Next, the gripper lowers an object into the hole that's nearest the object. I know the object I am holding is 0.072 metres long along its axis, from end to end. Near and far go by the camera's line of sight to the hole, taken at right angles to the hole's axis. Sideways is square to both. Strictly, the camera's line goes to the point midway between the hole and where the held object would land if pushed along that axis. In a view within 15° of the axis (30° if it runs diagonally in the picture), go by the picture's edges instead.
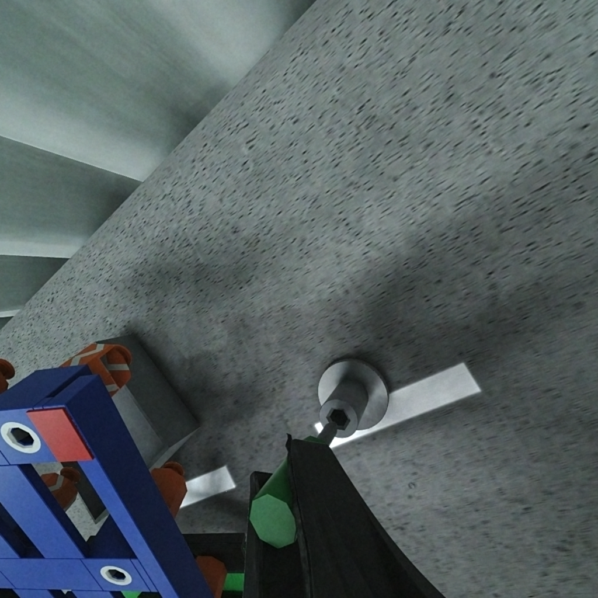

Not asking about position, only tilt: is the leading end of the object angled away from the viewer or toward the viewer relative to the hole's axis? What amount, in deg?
Away, 2.0 deg
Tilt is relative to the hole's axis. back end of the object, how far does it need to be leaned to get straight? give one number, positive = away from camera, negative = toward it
+2.0°
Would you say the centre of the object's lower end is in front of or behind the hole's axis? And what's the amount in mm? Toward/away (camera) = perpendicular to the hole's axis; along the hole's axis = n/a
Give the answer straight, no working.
Behind, 0.6 mm
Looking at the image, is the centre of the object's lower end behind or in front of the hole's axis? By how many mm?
Behind, 0.6 mm
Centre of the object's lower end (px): (334, 424)
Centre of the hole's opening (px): (338, 418)
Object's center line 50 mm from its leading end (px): (298, 479)
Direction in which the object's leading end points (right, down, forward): [0.37, -0.04, 0.93]
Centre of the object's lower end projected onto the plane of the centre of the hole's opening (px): (337, 419)
